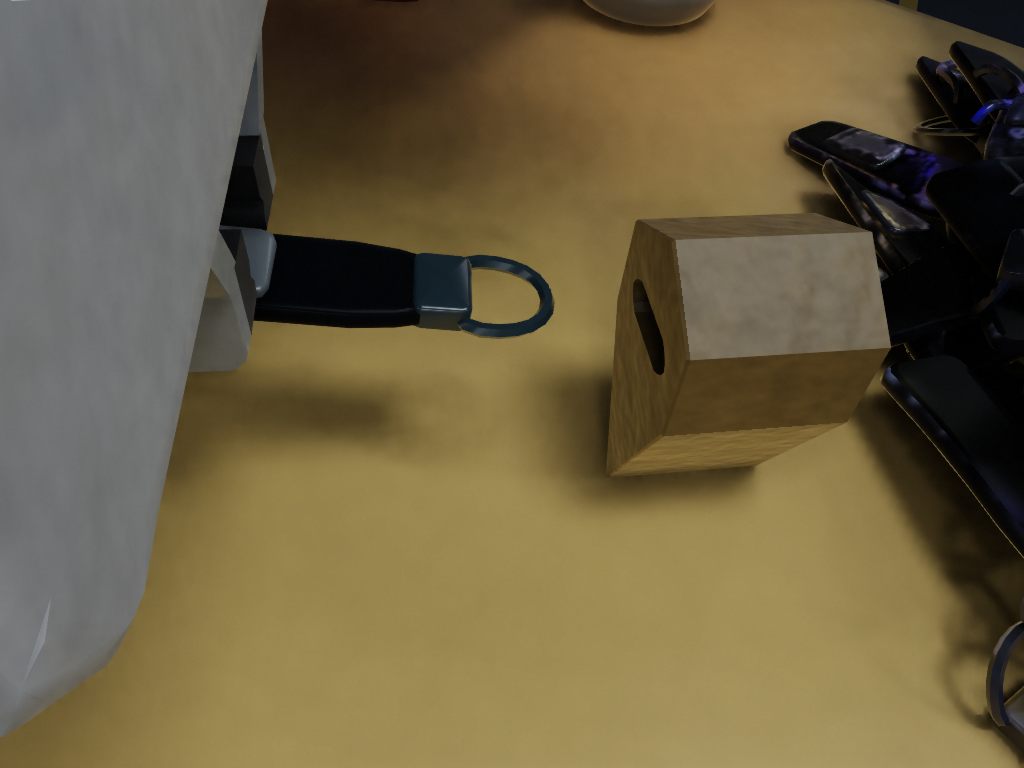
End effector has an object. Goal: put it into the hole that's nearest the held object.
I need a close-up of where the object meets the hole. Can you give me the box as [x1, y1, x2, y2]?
[140, 90, 700, 650]
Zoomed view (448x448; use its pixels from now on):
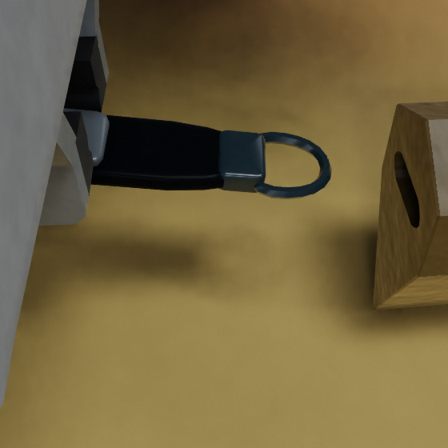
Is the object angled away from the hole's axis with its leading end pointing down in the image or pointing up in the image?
Down
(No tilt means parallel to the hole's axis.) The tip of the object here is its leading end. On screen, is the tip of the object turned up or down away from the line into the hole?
down
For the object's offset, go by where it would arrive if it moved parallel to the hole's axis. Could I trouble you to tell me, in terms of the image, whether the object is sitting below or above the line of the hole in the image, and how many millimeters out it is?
Above, 5.5 mm
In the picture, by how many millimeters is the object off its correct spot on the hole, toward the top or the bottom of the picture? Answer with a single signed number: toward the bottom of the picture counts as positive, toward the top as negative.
-5.5 mm
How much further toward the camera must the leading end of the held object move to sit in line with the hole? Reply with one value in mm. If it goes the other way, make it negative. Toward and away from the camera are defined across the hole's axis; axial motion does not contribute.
4.4
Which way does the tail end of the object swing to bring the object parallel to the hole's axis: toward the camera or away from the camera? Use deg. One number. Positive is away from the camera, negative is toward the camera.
-1
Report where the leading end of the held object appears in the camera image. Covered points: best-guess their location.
(331, 169)
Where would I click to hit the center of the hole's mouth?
(406, 188)
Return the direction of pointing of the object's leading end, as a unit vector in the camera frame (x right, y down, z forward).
[0.99, 0.07, 0.15]
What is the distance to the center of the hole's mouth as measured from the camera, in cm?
17.0 cm
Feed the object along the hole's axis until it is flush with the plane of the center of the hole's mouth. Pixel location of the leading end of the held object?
(399, 165)
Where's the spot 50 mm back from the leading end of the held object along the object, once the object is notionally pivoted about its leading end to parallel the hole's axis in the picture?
(112, 180)
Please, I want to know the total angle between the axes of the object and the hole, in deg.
8 degrees
